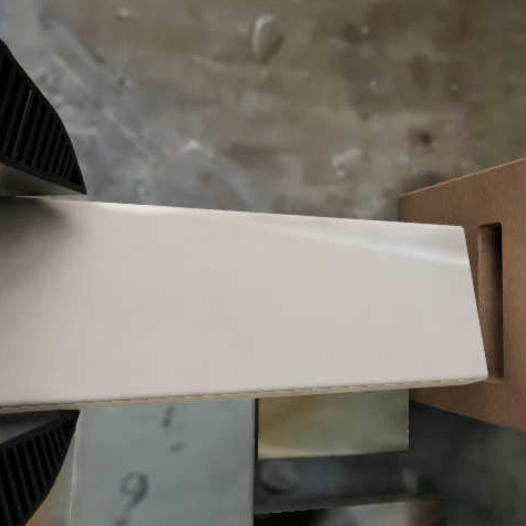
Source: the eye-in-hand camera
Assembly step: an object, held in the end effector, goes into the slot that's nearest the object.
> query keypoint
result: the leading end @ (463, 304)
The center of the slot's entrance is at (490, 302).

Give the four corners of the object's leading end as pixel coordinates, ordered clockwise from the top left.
(439, 237), (463, 224), (489, 378), (463, 385)
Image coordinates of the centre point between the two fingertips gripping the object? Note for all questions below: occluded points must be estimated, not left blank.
(36, 301)
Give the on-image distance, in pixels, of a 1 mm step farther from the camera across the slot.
1.7
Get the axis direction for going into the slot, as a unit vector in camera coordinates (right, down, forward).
[0.94, 0.01, 0.34]
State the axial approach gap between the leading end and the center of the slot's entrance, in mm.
10.5
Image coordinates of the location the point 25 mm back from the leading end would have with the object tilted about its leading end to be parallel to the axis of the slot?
(388, 305)
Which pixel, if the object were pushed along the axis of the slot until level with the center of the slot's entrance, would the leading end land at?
(493, 304)
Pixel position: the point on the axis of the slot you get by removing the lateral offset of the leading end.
(460, 302)
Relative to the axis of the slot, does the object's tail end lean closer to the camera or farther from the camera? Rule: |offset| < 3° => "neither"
Closer
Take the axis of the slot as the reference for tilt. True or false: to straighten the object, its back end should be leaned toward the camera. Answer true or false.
false
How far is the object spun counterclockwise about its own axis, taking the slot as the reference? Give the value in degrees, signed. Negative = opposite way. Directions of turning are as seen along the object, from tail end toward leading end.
+14
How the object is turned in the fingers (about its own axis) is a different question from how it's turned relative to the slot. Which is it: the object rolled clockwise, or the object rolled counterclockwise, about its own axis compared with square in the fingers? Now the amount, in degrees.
15° counterclockwise
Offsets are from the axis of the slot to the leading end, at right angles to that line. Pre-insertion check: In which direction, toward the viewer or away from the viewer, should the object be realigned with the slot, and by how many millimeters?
Away from the viewer, 1.7 mm
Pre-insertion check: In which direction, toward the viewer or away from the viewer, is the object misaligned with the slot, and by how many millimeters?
Toward the viewer, 1.7 mm
